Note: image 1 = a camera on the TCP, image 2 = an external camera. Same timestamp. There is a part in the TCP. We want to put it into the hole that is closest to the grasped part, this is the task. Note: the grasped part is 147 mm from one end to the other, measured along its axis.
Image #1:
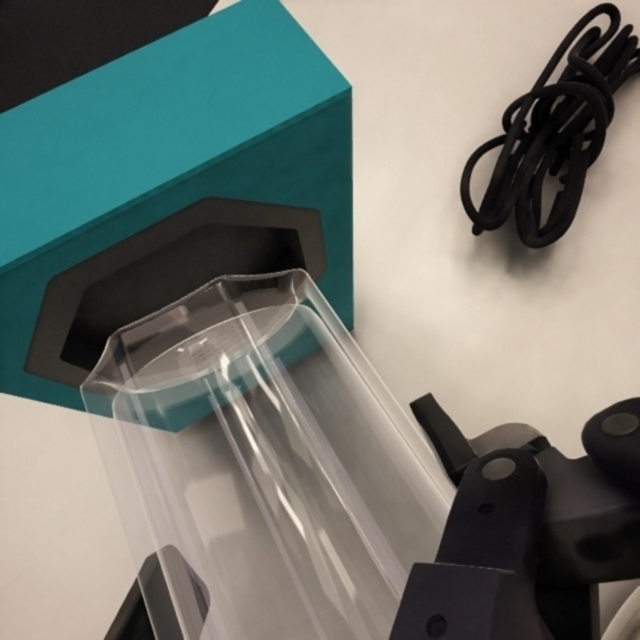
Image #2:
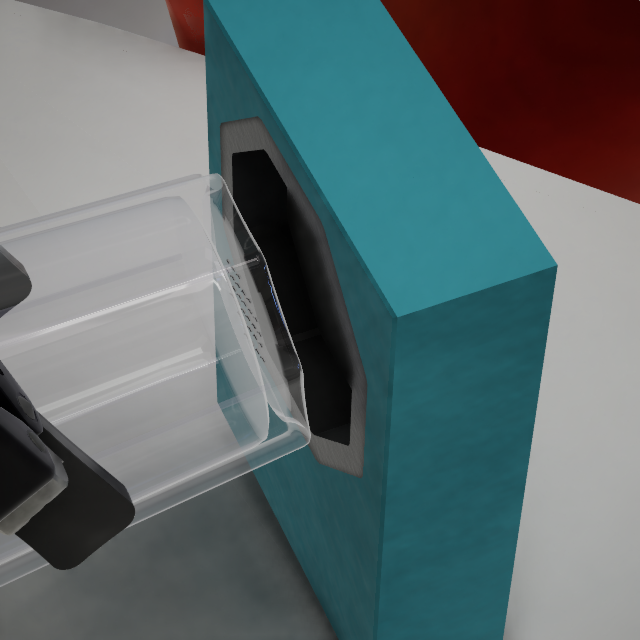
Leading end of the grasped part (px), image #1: (208, 336)
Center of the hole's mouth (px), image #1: (200, 311)
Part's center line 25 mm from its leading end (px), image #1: (246, 412)
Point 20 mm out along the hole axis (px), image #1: (230, 368)
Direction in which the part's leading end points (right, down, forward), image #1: [-0.49, -0.84, 0.25]
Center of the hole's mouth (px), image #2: (289, 297)
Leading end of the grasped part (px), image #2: (255, 305)
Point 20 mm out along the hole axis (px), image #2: (209, 322)
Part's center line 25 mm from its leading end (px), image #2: (154, 341)
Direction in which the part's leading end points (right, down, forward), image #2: [0.92, -0.34, 0.19]
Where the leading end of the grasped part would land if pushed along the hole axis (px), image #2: (287, 295)
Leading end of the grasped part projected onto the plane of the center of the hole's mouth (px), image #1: (197, 315)

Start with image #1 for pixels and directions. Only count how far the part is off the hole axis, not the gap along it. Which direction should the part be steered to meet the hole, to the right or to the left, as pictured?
It should be steered to the right.

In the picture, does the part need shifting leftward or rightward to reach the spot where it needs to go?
It needs shifting rightward.

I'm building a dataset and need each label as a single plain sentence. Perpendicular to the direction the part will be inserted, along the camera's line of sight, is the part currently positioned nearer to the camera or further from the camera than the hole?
It is positioned further from the camera.

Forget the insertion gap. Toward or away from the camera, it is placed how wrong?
Too far away from the camera

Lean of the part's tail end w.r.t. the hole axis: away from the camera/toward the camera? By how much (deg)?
Away, 5°

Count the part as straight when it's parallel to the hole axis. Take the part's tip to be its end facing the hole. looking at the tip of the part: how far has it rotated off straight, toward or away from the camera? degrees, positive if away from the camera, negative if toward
-5°

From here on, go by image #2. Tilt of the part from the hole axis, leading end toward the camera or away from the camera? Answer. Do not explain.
Toward

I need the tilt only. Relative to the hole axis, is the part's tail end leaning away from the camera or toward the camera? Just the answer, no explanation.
Away
